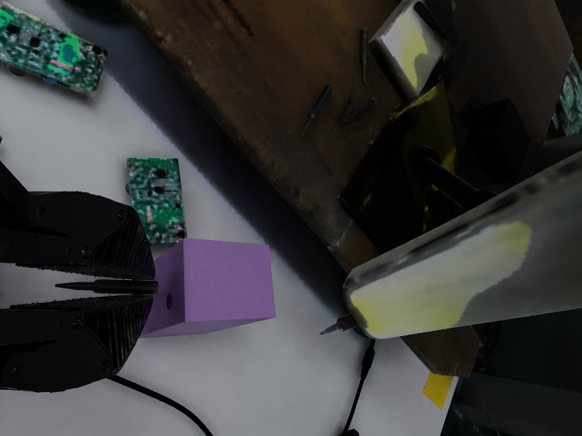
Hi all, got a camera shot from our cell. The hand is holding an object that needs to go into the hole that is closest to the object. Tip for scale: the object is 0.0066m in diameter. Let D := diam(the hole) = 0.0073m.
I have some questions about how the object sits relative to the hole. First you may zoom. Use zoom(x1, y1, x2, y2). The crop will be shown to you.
zoom(90, 240, 190, 340)
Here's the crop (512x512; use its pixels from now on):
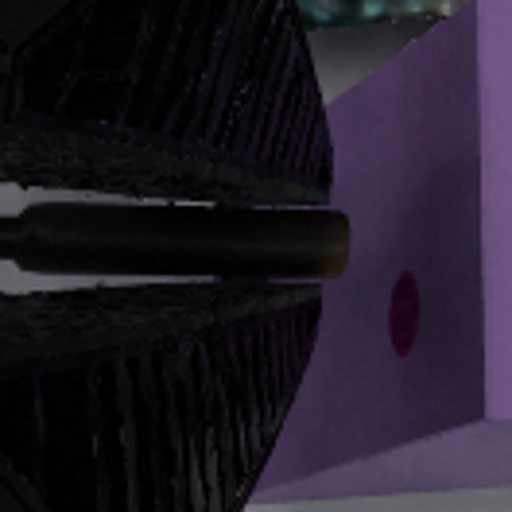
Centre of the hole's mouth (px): x=404, y=313
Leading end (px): x=340, y=244
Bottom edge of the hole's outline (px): x=402, y=352
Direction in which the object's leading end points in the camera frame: [0.80, 0.13, 0.58]
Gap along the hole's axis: 5.6 mm
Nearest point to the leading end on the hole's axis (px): x=348, y=314
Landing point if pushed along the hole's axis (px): x=395, y=244
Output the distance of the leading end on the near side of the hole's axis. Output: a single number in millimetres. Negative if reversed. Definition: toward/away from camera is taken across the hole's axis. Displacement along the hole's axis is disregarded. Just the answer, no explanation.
-3.6
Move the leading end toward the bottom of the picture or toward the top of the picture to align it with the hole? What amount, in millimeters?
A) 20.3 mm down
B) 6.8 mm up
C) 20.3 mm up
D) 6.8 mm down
D
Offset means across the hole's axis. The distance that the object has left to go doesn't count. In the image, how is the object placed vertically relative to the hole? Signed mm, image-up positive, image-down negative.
+6.8 mm
